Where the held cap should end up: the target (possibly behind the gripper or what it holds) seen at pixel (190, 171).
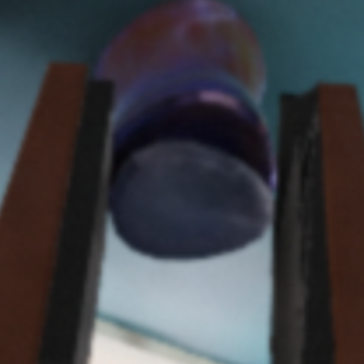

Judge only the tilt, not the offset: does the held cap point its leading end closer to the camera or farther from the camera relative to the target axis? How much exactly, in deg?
3.4° closer
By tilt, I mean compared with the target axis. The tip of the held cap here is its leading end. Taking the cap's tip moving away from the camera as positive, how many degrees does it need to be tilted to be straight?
3.4°
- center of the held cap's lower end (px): (188, 199)
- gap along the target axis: 4.7 mm
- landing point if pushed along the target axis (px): (187, 172)
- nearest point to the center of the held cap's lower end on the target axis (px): (192, 198)
